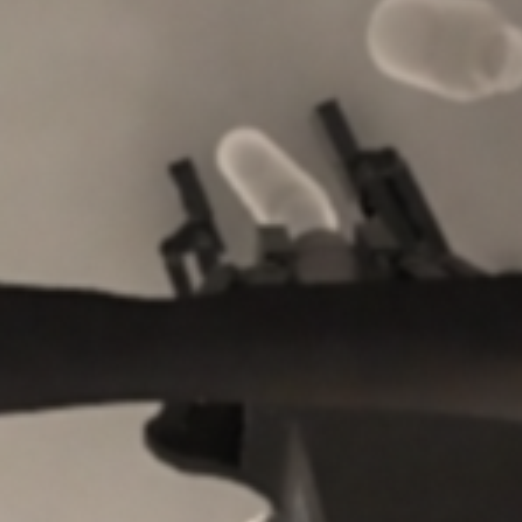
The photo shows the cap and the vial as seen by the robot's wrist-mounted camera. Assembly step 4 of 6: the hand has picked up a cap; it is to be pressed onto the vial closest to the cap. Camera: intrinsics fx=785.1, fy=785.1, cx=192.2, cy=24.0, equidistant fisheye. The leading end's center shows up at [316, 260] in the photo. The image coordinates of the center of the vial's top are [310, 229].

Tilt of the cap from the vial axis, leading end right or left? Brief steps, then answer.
Leading end at [316, 260]
10 mm back along its center line: [323, 276]
If it were straight, that would be at [328, 274]
The difference has a component of 4.8 px left
At about 3.62 px/mm, that's 4.8 / 3.62 = 1.3 mm
Its back end leans asin(1.3 / 10) = 7° that way, so its leading end points right
Answer: Right
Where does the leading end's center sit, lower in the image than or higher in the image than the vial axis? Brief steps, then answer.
Leading end at [316, 260], vial at [310, 229]
Gap along the axis ≈ 3.0 mm
Pushed straight on, it lands at [313, 256]
Its miss has a component of 27.5 px down in the image
Scale that way ≈ 3.34 px/mm
Offset = 27.5 / 3.34 = 8.2 mm
Answer: Lower
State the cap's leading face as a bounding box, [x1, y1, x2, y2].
[280, 226, 352, 292]
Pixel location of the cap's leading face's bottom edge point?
[314, 292]
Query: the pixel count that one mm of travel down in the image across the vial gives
3.4
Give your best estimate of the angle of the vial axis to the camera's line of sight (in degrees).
28°
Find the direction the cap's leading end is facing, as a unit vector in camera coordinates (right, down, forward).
[-0.04, -0.15, 0.99]
